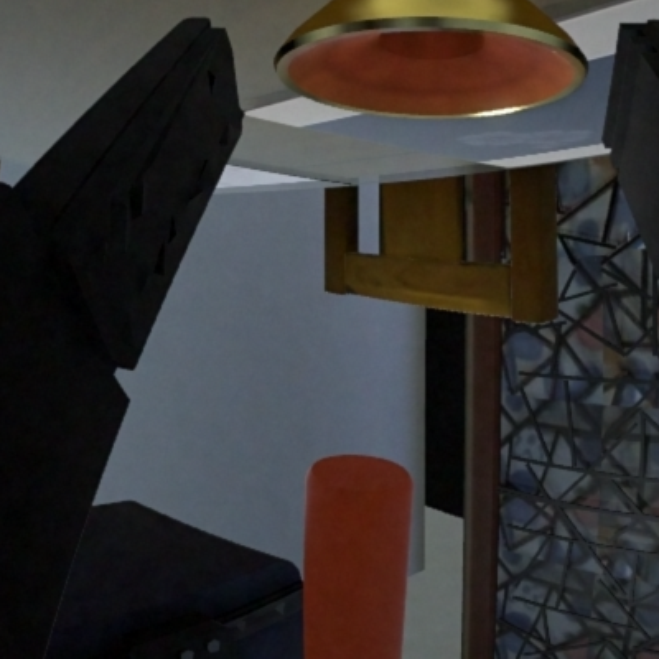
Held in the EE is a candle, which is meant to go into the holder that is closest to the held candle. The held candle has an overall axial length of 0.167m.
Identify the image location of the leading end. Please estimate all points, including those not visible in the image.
(360, 471)

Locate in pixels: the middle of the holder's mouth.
(430, 84)

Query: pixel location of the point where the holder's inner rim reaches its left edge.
(294, 79)

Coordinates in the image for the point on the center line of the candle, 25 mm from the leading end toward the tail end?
(353, 637)

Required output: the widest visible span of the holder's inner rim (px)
276 px

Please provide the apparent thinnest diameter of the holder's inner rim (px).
81 px

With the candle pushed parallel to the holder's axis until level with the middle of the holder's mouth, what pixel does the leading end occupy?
(367, 84)

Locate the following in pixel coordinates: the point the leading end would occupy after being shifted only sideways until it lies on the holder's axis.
(427, 475)

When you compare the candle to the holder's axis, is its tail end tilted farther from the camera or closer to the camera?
farther

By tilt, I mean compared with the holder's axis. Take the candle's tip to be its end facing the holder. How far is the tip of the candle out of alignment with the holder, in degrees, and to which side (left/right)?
3 degrees, right

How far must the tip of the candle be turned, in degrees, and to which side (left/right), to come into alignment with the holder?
3 degrees, left

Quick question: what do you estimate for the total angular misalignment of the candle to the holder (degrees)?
4°
